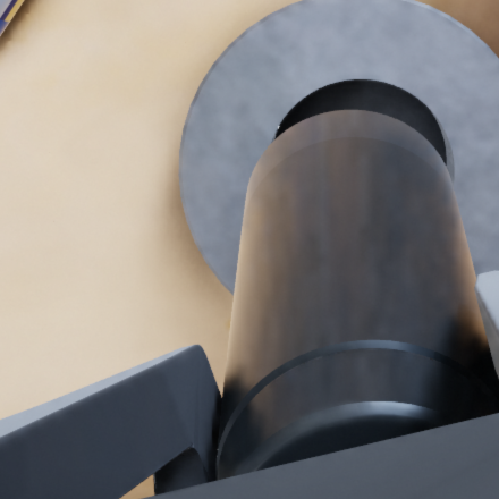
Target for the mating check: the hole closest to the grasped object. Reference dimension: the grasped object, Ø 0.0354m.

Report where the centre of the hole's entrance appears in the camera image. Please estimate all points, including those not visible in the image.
(361, 173)
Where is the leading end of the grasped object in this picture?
(351, 207)
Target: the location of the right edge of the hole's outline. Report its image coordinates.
(454, 172)
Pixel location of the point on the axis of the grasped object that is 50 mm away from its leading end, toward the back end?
(360, 355)
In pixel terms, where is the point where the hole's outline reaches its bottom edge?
(362, 265)
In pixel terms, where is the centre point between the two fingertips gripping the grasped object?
(354, 357)
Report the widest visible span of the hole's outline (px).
188 px
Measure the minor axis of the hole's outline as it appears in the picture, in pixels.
184 px
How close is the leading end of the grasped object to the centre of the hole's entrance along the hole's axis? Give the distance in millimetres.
Unclear when looking along the axis: probably 36 to 60 mm. A look from the side would help.
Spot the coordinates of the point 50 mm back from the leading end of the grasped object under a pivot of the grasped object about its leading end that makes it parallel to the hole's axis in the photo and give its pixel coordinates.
(353, 272)
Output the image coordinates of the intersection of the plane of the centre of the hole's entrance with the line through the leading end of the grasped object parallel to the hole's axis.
(349, 175)
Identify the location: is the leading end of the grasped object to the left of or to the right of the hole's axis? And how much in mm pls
Left, 2.3 mm
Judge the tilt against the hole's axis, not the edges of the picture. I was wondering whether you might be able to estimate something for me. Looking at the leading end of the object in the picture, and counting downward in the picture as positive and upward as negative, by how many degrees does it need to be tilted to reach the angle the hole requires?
+13°
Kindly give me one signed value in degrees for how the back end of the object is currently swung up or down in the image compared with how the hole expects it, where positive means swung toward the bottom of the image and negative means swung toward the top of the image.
+13°
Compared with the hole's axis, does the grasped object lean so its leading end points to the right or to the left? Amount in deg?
Left, 1°
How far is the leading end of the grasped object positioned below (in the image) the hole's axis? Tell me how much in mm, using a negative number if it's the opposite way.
0.5
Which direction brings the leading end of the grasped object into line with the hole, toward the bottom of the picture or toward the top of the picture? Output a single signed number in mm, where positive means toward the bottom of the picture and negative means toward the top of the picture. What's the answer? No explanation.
-0.5
